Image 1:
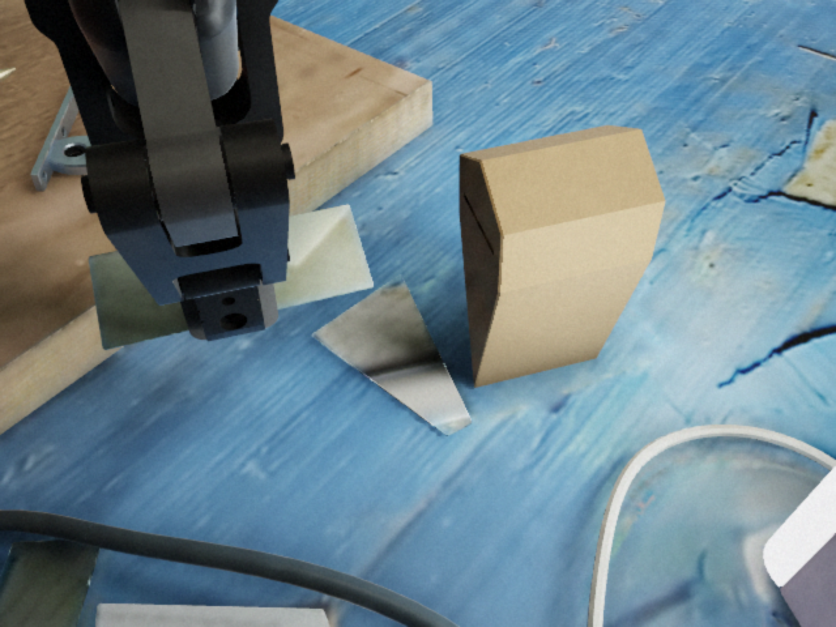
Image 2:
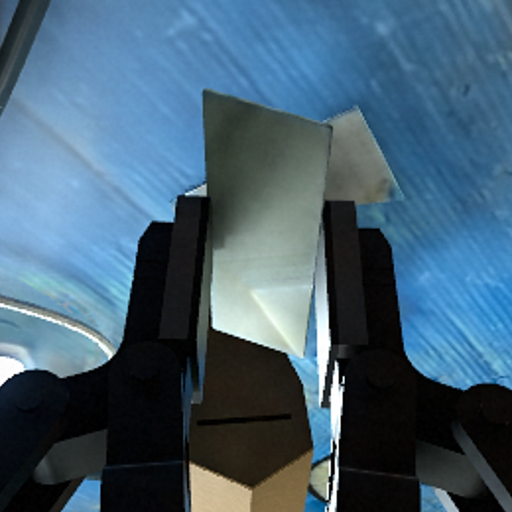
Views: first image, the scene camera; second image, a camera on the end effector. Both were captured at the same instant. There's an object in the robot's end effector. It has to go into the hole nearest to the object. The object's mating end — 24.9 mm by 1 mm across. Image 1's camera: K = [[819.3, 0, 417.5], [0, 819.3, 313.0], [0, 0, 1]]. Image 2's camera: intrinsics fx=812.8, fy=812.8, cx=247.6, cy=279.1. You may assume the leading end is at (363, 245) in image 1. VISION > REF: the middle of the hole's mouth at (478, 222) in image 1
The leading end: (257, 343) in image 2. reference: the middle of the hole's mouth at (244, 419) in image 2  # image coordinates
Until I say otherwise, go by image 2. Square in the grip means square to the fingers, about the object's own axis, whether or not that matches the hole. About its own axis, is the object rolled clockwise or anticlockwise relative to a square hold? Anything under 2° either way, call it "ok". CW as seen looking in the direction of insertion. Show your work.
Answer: Across its leading end, its midline runs from (213, 327) to (302, 359)
Square in the fingers, that would run from (209, 341) to (306, 344)
So it's rolled about 22° clockwise
Answer: Clockwise

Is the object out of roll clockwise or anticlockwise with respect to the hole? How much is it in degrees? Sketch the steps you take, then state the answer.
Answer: Across its leading end, its midline runs from (213, 327) to (302, 359)
Matched to the hole, that would run from (209, 346) to (305, 339)
So it's rolled about 29° clockwise
Answer: 29° clockwise

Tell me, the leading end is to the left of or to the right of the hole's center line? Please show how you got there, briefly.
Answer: Leading end at (257, 343), hole at (244, 419)
Gap along the axis ≈ 31.5 mm
Pushed straight in, it lands at (254, 412)
Its miss has a component of 9.7 px to the right
Scale that way ≈ 3.68 px/mm
Offset = 9.7 / 3.68 = 2.6 mm
Answer: Right

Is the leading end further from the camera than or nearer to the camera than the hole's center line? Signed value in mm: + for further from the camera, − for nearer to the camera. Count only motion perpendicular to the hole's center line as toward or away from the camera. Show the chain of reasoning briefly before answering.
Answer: Image 2: leading end at (257, 343), hole at (244, 419)
Image 1: leading end at (363, 245), hole at (478, 222)
Let g be the gap along the axis, d the offset away from image 2's camera, and s the offset to the right in image 2
s ≈ 2.6 mm
In image 2 it looks 18.5 mm out along the axis: 0.52 g + 0.85 d - 0.01 s = 18.5
In image 1 it looks 31.4 mm out along the axis: 0.97 g + 0.19 d + 0.16 s = 31.4
Solving: g = 31.4 mm, d = 2.6 mm
Answer: 2.6
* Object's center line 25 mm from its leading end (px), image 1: (271, 264)
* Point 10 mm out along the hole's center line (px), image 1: (442, 229)
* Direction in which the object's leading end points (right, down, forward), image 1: [0.96, -0.22, 0.16]
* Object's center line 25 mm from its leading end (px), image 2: (260, 275)
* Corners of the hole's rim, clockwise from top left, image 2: (196, 420), (290, 413), (291, 419), (196, 426)
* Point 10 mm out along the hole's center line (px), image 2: (244, 399)
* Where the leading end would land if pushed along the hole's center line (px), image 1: (474, 221)

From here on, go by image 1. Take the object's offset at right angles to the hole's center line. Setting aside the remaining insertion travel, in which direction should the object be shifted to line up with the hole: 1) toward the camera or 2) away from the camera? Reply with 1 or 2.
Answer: 1

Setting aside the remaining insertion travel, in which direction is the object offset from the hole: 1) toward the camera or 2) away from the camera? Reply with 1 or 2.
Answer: 2

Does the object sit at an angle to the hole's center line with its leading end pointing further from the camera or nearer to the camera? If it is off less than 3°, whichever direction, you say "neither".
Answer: neither
